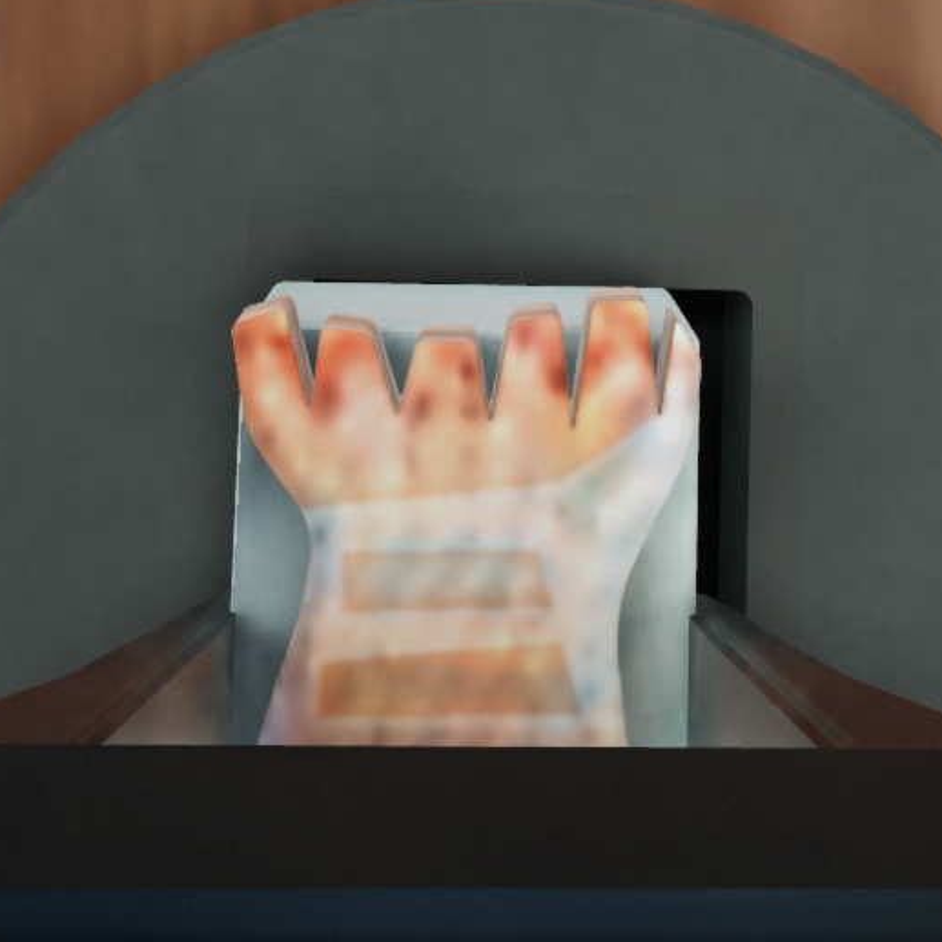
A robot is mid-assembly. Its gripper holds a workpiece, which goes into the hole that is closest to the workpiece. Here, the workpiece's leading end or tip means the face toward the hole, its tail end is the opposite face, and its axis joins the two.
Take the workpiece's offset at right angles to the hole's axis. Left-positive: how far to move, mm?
-4.5 mm
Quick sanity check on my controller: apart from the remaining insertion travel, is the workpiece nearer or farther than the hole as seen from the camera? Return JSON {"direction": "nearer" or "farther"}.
{"direction": "nearer"}
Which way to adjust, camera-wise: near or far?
Far.
